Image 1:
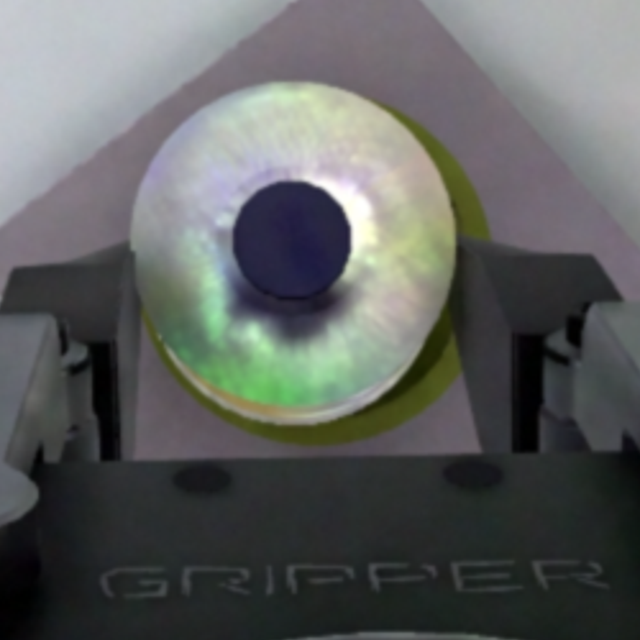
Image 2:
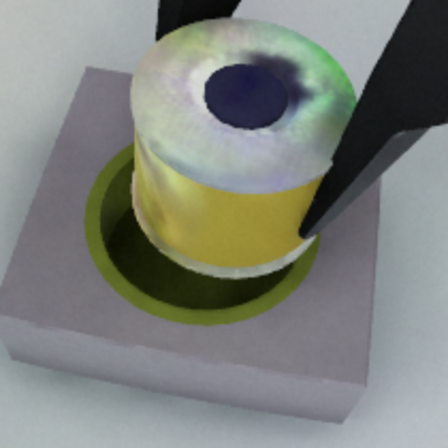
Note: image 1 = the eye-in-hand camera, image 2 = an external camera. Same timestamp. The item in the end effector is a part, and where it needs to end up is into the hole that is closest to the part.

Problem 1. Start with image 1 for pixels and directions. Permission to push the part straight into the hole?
Not yet. Shift the part 3.0 mm to the right and 3.5 mm toward the top of the picture. Then guide it straight in.

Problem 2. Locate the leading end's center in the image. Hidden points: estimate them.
(291, 277)

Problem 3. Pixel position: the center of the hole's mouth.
(313, 261)

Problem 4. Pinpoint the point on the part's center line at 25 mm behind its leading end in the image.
(291, 244)

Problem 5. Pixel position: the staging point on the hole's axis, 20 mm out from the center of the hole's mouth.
(316, 232)

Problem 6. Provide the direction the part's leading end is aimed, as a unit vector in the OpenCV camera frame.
[0.07, 0.31, 0.95]

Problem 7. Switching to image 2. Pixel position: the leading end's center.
(229, 193)

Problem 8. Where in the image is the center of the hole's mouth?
(203, 216)

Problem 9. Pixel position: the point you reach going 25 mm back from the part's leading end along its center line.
(243, 106)

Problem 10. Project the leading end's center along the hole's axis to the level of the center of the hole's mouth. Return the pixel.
(226, 217)

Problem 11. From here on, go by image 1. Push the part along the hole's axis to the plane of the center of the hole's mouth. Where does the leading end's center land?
(291, 288)
